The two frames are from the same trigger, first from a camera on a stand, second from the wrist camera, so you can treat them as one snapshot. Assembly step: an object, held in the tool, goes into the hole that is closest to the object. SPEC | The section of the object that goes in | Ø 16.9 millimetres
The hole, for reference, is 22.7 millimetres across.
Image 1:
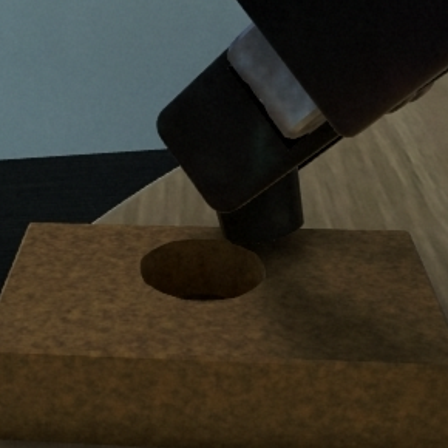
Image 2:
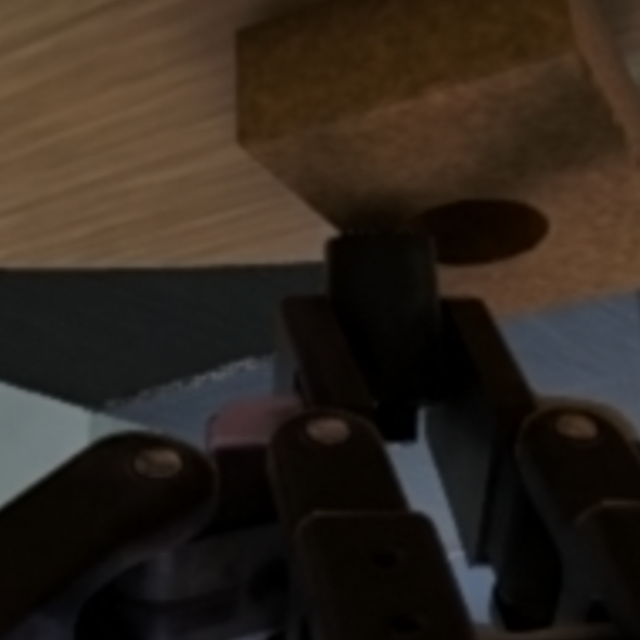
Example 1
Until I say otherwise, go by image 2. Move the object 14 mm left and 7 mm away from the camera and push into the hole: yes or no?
No. That move goes the wrong way. Swing the object's rear end 3 deg right and 14 deg towards the camera, pivoting on its leading end. Shift the object 14 mm right and 7 mm away from the camera. Then guide it straight in.
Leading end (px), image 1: (263, 228)
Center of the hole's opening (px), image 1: (202, 267)
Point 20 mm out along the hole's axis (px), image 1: (203, 167)
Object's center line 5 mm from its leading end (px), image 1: (258, 203)
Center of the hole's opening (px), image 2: (472, 234)
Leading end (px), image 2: (379, 240)
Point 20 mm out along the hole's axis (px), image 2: (484, 363)
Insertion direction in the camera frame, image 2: [0.02, -0.91, 0.41]
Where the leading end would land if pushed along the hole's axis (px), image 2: (377, 220)
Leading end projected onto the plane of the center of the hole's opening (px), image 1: (262, 242)
